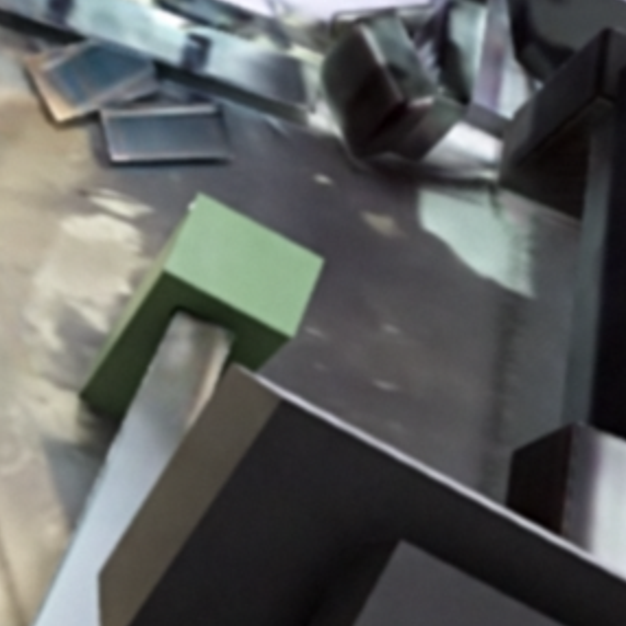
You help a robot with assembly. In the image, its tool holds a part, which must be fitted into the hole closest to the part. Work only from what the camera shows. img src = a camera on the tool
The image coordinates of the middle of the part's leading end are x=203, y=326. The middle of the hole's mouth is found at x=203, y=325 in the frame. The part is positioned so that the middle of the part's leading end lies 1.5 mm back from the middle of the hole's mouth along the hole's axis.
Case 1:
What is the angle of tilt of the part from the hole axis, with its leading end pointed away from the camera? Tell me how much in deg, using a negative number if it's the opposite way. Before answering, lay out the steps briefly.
Leading end at x=203, y=326
50 mm back along its center line: x=147, y=455
If it were straight, that would be at x=143, y=465
The difference has a component of 10.1 px closer to the camera
At about 2.02 px/mm, that's 10.1 / 2.02 = 5.0 mm
Its rear end leans asin(5.0 / 50) = 6° that way, so its leading end points farther from the camera
Answer: 6
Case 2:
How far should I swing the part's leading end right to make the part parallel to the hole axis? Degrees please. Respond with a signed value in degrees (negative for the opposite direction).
0
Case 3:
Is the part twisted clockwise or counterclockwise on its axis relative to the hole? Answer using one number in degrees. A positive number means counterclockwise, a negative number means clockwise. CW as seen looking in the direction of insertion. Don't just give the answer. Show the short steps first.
Across its leading end, its midline runs from x=175, y=314 to x=232, y=338
Matched to the hole, that would run from x=177, y=311 to x=230, y=340
So it's rolled about 7° counterclockwise
Answer: 7
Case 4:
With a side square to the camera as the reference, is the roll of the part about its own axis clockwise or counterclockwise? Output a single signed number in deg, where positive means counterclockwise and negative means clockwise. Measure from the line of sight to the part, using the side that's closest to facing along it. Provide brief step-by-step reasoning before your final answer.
Across its leading end, its midline runs from x=175, y=314 to x=232, y=338
Square to the camera, that would run from x=174, y=316 to x=233, y=336
So it's rolled about 6° clockwise
Answer: -6
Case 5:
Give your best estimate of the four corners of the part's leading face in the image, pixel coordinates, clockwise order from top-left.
x=178, y=308, x=235, y=333, x=228, y=343, x=172, y=319
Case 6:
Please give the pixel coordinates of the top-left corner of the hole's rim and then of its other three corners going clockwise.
x=177, y=303, x=238, y=335, x=227, y=347, x=168, y=315
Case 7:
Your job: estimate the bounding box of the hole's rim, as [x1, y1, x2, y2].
[168, 303, 238, 347]
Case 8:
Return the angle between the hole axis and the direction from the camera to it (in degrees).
49°
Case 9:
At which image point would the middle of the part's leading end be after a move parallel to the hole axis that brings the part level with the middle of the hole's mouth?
x=205, y=322
